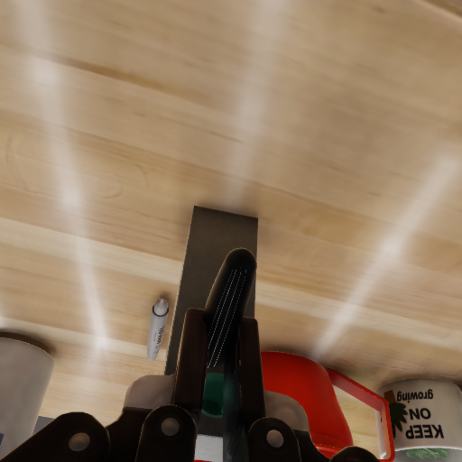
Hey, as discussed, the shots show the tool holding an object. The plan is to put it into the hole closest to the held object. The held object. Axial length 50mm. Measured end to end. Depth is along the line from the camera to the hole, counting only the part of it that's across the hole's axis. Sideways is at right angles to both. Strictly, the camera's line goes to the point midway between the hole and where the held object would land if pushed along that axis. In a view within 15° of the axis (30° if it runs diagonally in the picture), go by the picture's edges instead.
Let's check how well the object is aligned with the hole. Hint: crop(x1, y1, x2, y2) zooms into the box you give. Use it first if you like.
crop(130, 252, 340, 462)
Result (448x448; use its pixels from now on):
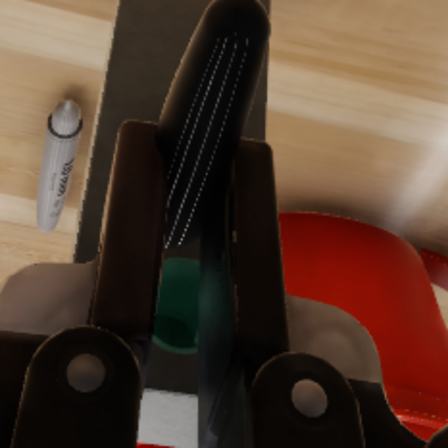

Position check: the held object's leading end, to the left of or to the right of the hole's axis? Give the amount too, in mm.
8.6 mm left

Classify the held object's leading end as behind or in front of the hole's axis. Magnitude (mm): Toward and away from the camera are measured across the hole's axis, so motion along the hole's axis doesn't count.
3.2 mm behind

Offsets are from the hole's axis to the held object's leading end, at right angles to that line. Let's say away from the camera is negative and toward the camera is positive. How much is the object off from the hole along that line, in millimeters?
-3.2 mm

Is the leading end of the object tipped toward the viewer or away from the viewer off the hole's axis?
toward

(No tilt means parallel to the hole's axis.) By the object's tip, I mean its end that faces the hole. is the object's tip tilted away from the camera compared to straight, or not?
no
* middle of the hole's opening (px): (185, 302)
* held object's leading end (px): (170, 215)
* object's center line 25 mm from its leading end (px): (202, 124)
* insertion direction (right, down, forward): [-0.21, 0.62, 0.76]
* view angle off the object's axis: 32 degrees
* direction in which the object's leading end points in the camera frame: [-0.21, 0.72, 0.67]

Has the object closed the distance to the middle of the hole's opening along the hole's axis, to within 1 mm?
no
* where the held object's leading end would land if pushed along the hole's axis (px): (150, 263)
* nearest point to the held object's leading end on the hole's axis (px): (210, 258)
